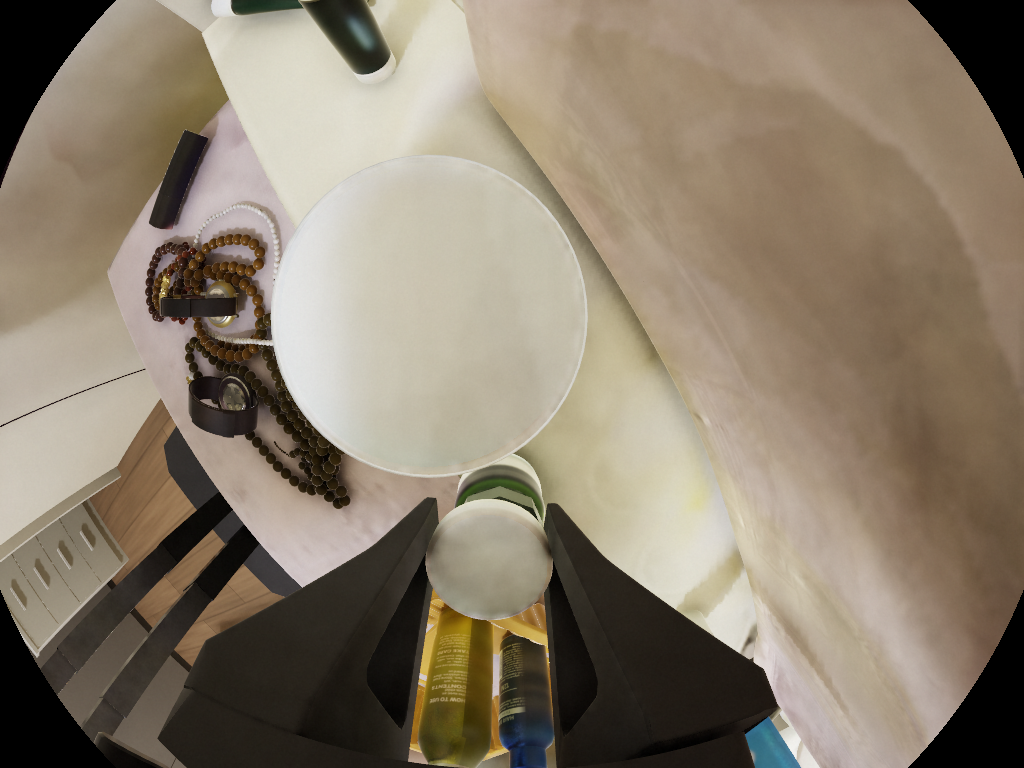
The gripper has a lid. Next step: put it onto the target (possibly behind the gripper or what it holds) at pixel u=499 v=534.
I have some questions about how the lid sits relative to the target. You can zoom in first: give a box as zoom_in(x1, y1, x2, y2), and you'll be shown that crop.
zoom_in(370, 430, 570, 630)
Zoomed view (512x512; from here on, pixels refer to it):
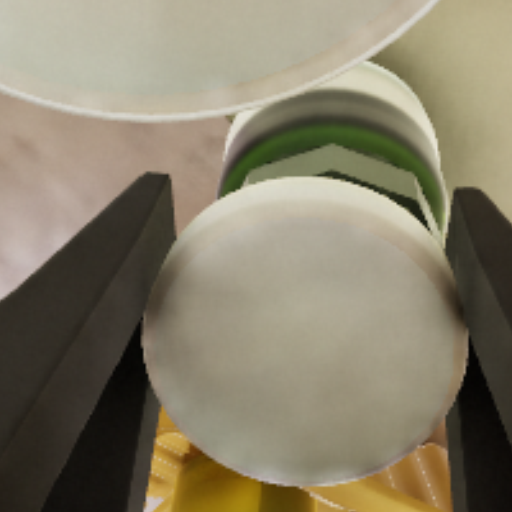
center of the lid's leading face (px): (306, 321)
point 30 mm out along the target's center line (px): (329, 453)
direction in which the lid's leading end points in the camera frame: [-0.02, 0.04, 1.00]
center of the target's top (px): (330, 268)
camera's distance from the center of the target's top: 11.7 cm
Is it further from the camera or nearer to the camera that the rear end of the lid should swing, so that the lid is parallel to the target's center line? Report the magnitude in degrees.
16° further
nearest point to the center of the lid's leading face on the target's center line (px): (330, 335)
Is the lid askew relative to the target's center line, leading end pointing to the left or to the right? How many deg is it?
1° right
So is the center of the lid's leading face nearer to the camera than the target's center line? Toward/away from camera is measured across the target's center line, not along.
yes
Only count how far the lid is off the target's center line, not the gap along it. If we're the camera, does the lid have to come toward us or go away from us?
away from us
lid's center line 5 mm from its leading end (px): (305, 340)
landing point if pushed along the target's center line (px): (309, 254)
